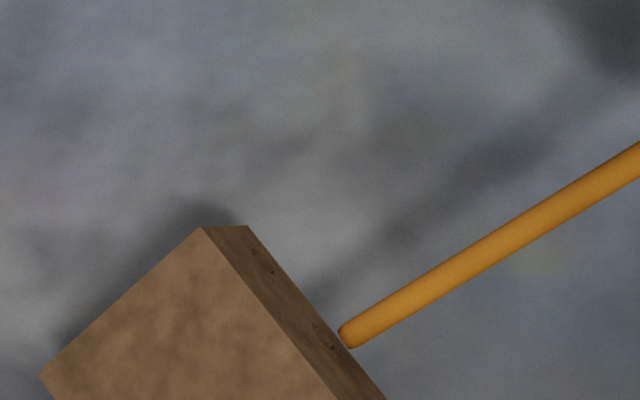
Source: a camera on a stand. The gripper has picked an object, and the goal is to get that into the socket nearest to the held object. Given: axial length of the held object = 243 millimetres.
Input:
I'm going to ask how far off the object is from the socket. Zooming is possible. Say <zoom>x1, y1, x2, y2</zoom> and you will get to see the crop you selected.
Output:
<zoom>260, 210, 450, 400</zoom>
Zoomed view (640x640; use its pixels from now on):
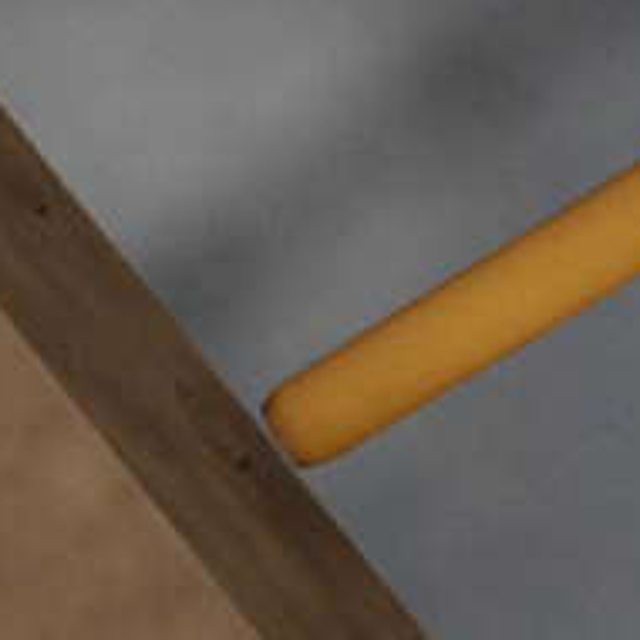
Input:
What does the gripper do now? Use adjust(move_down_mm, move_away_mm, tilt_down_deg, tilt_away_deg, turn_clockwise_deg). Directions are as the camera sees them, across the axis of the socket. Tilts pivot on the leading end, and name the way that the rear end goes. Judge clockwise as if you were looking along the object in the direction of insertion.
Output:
adjust(-3.6, -0.4, -9, -5, 0)
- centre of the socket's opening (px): (213, 427)
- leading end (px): (281, 437)
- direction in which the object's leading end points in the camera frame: [-0.84, 0.53, 0.12]
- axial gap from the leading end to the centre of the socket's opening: 3.2 mm
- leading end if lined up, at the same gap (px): (247, 398)
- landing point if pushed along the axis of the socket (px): (247, 466)
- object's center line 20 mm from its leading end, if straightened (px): (498, 254)
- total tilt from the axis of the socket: 10°
